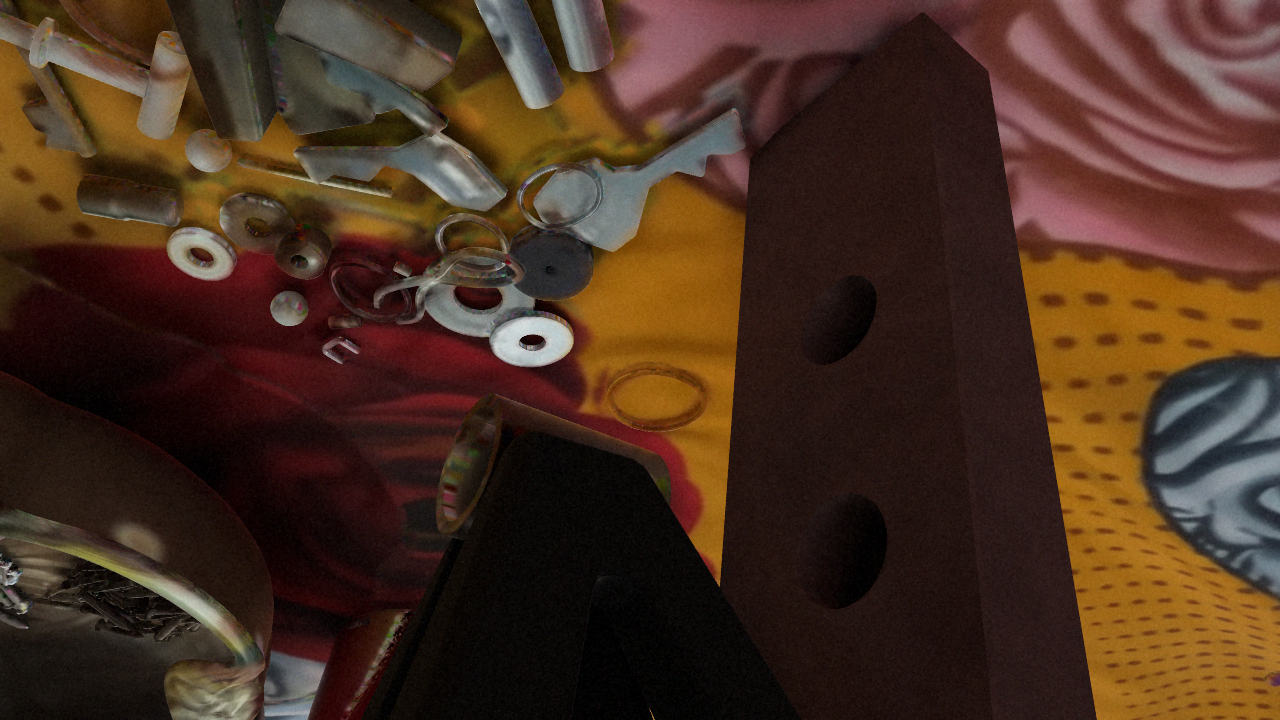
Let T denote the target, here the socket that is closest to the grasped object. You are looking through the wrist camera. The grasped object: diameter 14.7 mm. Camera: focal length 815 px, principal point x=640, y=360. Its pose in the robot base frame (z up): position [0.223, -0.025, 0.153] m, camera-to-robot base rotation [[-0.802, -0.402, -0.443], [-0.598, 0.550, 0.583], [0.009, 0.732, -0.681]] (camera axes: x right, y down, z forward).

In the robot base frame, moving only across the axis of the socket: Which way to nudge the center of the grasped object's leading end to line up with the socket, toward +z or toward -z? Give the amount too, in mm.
7 mm -z
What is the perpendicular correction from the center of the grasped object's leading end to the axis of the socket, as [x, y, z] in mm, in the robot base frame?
[0.0, -0.9, -6.7]
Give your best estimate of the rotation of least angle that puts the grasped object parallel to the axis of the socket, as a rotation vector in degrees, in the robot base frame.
[0, 3, -2]
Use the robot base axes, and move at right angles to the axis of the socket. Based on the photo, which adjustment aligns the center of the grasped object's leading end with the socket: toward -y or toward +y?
-y
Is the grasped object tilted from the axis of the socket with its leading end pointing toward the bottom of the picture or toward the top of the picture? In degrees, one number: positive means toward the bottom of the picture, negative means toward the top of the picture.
-3
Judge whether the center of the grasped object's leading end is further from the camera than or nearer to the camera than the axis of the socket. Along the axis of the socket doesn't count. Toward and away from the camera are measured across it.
nearer
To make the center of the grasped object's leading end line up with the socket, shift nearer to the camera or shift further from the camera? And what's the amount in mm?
4 mm further
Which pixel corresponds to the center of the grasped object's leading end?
x=632, y=515
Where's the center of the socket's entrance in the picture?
x=839, y=549
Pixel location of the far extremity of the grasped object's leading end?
x=604, y=501
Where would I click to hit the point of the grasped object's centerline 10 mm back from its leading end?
x=554, y=490
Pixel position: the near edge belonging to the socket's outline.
x=882, y=565
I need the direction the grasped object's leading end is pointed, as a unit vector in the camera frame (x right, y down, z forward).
[0.82, 0.35, 0.45]
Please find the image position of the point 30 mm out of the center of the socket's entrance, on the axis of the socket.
x=664, y=473
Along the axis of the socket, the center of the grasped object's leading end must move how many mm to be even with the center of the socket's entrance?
34 mm
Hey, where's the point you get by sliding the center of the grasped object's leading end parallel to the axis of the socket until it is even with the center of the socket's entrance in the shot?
x=843, y=598
